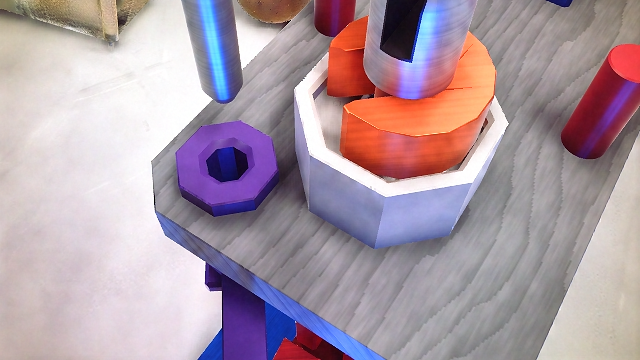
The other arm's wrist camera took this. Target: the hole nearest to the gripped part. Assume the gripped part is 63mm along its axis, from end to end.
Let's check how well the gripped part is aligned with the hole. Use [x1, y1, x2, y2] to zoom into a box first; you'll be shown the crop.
[110, 0, 400, 290]
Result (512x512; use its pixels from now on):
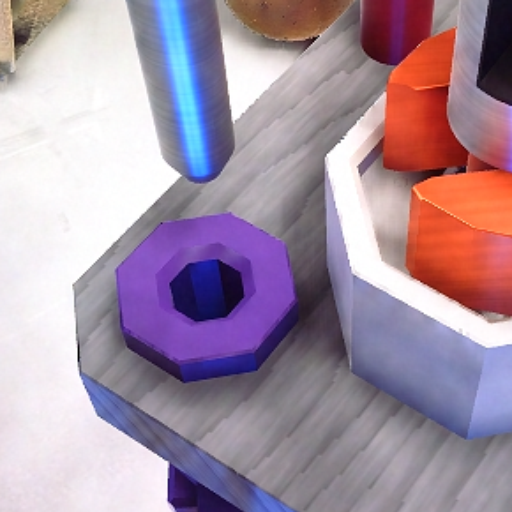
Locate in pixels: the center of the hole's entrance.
(205, 283)
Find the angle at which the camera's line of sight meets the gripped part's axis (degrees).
40°
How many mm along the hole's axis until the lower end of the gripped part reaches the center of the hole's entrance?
12.5 mm
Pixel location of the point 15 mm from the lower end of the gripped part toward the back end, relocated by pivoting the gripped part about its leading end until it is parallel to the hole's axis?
(180, 50)
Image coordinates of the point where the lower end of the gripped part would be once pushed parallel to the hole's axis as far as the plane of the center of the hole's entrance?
(215, 246)
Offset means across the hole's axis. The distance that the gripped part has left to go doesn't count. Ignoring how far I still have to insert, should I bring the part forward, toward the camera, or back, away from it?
I should bring it forward.
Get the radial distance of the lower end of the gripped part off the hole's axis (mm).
4.8 mm
